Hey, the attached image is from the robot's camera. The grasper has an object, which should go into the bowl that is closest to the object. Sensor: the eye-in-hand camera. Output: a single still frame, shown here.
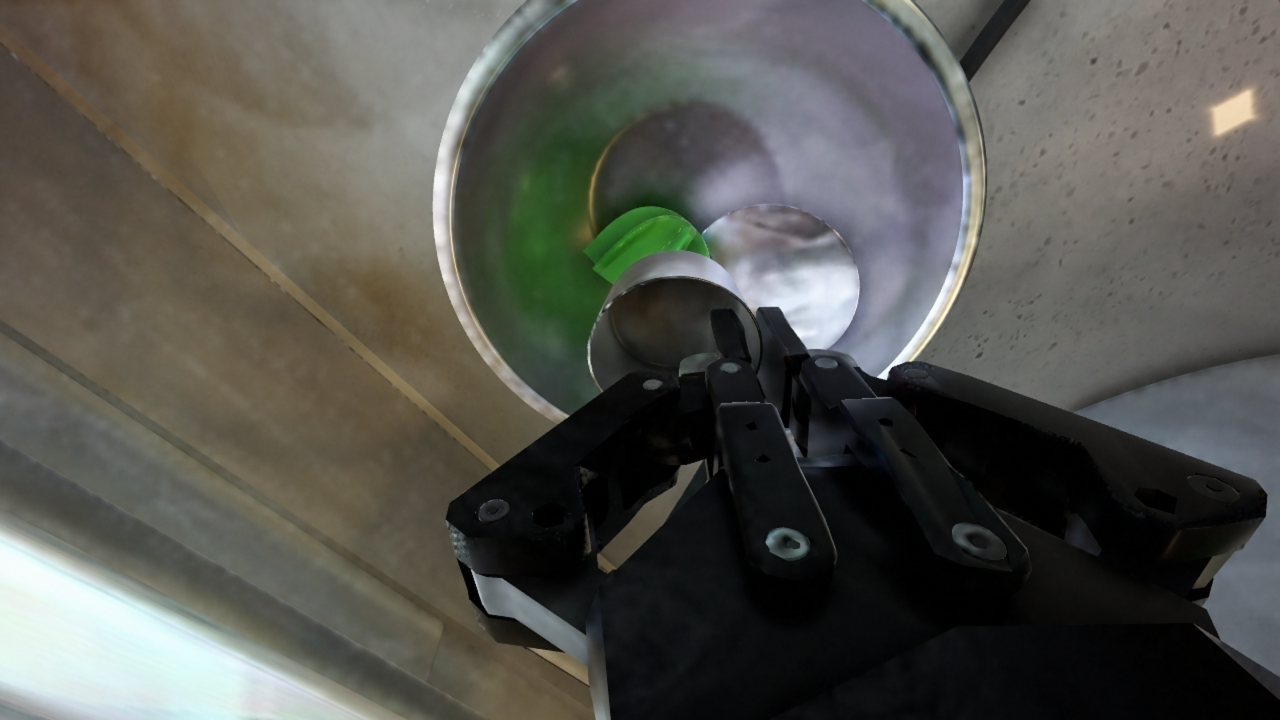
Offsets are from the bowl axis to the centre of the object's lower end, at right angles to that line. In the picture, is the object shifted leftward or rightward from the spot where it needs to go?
It's shifted leftward.
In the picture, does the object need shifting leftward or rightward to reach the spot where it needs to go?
It needs shifting rightward.
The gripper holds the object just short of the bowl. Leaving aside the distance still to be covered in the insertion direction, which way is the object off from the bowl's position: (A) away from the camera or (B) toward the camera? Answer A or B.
A
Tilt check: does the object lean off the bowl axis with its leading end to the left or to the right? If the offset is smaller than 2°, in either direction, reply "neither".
neither
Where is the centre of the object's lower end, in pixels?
[673, 312]
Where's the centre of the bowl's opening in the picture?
[703, 266]
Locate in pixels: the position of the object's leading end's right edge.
[740, 302]
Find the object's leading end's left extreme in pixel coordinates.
[608, 321]
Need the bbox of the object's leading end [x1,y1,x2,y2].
[606, 248, 739, 367]
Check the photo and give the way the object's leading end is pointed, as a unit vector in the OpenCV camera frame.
[0.01, -0.52, 0.85]
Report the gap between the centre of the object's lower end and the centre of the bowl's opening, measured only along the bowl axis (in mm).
19.0 mm
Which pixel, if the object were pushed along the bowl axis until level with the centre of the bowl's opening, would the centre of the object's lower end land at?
[671, 289]
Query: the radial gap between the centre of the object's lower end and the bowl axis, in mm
14.6 mm
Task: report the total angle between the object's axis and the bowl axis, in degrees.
1.4°
